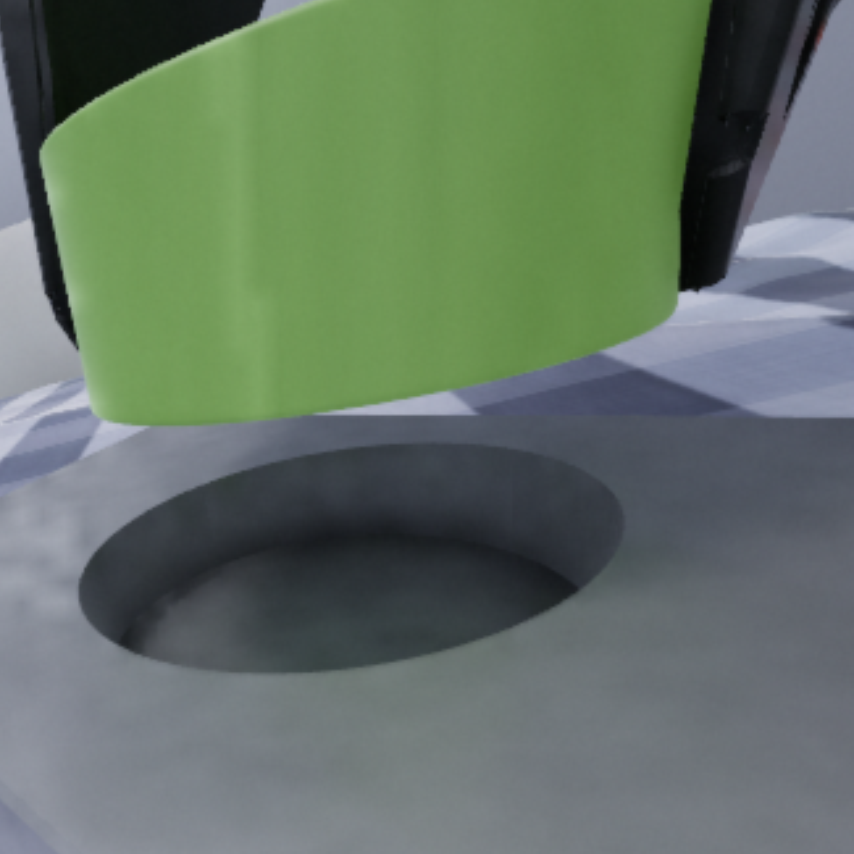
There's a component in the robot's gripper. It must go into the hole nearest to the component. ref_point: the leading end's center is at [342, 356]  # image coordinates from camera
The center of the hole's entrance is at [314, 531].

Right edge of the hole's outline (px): [608, 488]
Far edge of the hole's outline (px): [311, 454]
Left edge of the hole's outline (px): [85, 565]
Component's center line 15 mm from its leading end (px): [335, 172]
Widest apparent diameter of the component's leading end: 592 px
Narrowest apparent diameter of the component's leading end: 84 px
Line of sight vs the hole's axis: 66°
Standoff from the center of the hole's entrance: 17 mm
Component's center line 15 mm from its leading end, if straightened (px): [327, 174]
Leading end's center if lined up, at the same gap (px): [296, 370]
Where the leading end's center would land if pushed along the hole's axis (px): [356, 518]
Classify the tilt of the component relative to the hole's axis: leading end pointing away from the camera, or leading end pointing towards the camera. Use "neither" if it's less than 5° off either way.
neither
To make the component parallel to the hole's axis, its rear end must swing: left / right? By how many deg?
3° left
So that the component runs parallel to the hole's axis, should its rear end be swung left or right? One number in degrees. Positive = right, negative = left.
-3
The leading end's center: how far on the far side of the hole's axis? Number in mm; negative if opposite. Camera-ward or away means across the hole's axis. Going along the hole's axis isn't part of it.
2
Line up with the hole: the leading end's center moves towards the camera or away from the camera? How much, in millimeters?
2 mm towards
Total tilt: 4°
